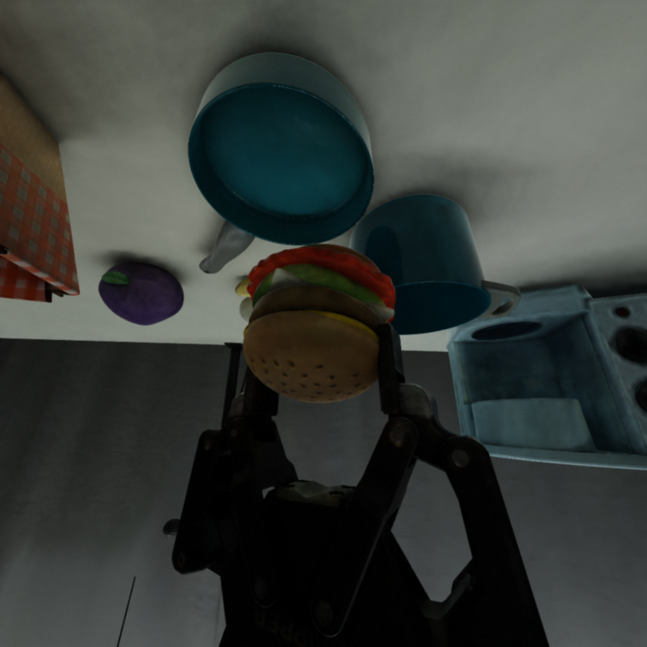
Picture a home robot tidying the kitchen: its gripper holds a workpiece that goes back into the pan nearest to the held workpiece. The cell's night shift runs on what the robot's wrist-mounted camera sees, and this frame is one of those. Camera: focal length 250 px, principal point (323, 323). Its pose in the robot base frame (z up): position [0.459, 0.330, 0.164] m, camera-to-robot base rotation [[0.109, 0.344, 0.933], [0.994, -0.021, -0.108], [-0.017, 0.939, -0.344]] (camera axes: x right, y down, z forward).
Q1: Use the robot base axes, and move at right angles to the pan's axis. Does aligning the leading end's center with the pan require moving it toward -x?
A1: Yes
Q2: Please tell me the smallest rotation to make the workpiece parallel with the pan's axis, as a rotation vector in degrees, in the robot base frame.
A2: [-7, 14, 0]
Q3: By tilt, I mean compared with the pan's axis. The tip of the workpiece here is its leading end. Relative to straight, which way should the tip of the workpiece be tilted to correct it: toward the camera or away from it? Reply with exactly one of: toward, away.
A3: toward
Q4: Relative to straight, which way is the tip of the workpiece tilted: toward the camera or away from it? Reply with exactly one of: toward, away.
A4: away
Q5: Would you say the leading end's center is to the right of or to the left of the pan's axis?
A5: Right
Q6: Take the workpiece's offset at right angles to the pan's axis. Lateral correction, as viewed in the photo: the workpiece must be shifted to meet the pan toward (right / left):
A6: Left
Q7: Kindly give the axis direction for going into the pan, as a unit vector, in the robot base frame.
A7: [0.00, 0.00, -1.00]
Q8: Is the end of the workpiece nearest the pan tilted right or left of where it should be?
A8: right
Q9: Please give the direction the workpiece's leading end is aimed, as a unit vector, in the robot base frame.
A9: [0.23, 0.12, -0.97]
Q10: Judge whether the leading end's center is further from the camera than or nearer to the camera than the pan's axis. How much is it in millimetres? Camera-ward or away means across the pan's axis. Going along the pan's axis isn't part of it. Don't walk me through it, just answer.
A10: Further, 4 mm
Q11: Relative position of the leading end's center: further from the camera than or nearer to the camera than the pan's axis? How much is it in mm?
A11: Further, 4 mm
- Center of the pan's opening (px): (285, 189)
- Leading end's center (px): (328, 284)
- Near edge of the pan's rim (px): (280, 85)
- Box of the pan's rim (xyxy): [191, 85, 370, 244]
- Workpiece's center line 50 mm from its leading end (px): (312, 363)
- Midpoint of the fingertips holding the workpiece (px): (319, 328)
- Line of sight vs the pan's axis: 42°
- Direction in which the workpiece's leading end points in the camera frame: [0.16, -0.83, 0.54]
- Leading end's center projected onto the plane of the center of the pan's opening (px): (329, 198)
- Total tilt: 15°
